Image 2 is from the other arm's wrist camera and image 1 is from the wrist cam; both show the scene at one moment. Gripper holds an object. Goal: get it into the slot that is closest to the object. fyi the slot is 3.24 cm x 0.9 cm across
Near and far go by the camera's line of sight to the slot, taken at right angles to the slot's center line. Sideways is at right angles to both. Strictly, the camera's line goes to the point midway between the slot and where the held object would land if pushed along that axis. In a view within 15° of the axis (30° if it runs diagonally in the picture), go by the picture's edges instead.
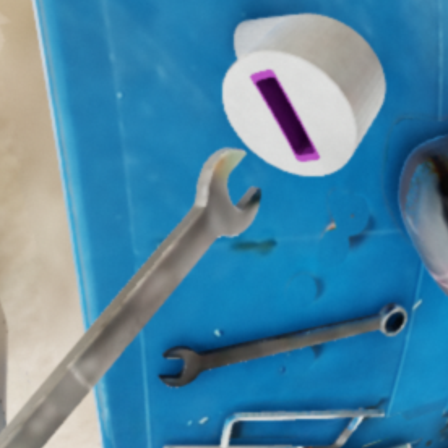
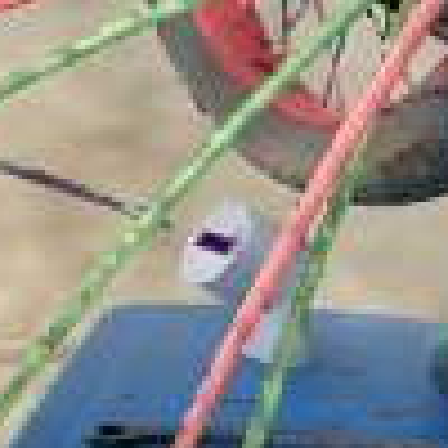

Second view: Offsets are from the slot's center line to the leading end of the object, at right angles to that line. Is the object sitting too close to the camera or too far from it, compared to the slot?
Too close
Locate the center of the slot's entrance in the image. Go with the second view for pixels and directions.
(214,242)
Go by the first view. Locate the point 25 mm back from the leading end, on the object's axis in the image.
(208,218)
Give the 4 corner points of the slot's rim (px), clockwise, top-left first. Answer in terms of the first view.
(254,81), (274,76), (316,153), (296,155)
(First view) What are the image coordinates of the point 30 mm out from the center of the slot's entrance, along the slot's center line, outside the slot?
(249,162)
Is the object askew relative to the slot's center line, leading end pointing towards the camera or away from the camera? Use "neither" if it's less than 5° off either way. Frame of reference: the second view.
neither
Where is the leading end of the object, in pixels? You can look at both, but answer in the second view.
(165,222)
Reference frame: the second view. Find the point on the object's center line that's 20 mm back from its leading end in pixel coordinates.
(128,208)
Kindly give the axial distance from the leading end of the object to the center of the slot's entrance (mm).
29.7
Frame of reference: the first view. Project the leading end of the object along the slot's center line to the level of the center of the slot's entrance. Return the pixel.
(286,125)
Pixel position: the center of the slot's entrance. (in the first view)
(286,117)
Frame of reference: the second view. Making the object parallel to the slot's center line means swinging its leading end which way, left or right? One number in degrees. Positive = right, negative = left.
-3
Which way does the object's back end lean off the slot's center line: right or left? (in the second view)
Left
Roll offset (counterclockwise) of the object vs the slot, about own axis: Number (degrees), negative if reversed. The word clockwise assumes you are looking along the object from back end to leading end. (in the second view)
-12
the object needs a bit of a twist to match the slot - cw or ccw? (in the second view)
ccw
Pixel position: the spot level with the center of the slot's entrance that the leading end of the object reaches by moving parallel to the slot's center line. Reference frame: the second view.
(215,246)
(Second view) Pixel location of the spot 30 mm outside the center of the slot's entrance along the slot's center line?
(163,218)
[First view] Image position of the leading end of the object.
(249,170)
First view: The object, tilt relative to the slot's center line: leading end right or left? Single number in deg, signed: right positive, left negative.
1
